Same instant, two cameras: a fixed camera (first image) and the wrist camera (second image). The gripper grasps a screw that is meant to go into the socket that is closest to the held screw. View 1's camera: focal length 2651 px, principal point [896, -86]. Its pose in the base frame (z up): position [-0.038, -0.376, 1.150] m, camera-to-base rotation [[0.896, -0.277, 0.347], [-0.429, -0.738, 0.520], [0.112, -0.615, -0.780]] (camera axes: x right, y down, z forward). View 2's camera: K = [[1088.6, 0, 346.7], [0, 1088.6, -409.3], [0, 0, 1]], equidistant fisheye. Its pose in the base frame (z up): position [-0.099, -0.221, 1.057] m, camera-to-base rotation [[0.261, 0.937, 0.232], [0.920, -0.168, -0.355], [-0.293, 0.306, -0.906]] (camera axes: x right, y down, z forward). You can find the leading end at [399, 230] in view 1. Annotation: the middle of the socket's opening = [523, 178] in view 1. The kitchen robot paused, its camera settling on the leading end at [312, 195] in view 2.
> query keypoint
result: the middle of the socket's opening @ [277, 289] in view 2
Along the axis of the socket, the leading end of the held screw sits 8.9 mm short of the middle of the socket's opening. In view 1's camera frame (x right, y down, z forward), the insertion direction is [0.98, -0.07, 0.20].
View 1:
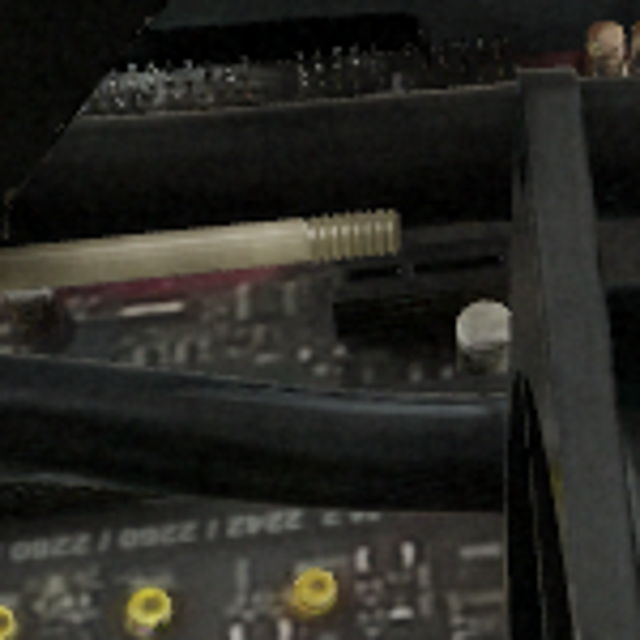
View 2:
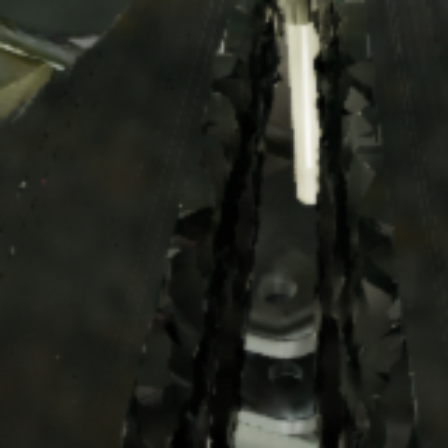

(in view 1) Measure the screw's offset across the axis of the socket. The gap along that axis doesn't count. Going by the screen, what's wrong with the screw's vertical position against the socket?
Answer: It's low
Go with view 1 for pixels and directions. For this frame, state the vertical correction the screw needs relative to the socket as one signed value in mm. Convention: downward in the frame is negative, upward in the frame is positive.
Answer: +2.9 mm
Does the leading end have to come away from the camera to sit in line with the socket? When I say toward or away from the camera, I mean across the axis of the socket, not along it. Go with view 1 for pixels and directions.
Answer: no
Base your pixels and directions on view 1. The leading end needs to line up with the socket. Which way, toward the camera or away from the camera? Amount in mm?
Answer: toward, 8.1 mm
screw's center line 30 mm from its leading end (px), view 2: [301, 3]
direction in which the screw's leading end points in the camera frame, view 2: [0.02, 0.95, 0.32]
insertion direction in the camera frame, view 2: [0.01, 0.95, 0.32]
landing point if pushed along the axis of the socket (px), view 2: [314, 240]
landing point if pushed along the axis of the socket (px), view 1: [520, 219]
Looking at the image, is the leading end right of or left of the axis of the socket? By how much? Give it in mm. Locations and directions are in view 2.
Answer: right, 4.8 mm
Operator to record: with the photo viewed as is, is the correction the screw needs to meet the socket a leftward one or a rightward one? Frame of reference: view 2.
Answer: Leftward
